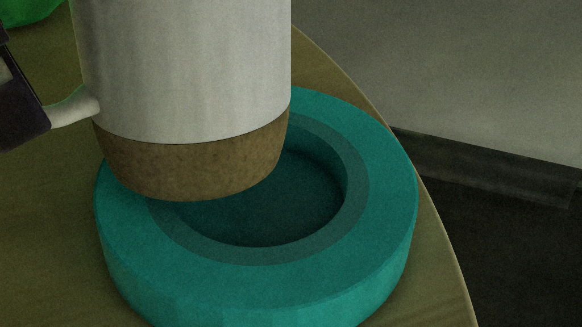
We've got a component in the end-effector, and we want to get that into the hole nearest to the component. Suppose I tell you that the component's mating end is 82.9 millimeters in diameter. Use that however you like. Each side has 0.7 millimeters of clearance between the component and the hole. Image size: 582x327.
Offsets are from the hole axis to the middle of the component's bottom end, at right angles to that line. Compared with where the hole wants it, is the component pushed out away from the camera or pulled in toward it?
Pushed out
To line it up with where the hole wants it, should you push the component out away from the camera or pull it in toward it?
Pull in
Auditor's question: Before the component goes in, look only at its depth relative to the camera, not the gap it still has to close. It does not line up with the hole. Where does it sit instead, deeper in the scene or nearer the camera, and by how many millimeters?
Deeper in the scene, 4 mm
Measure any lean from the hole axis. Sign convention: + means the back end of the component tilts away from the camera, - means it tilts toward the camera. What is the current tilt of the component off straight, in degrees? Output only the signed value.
+14
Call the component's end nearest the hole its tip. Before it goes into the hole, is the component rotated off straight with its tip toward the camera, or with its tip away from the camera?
It's rotated with its tip toward the camera.
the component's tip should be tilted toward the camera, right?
no
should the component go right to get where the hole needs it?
yes
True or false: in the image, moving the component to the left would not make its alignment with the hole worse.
False
